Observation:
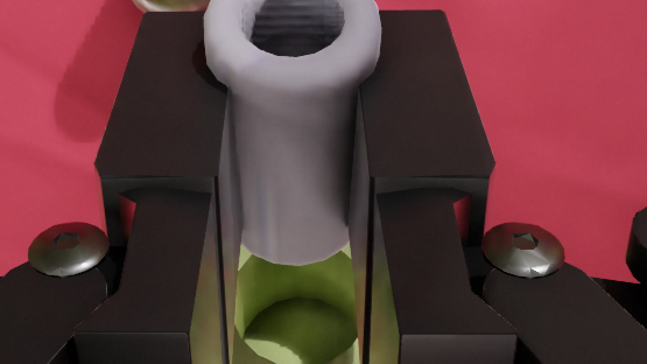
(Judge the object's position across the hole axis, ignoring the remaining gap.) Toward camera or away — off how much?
1.8 mm away from the camera.
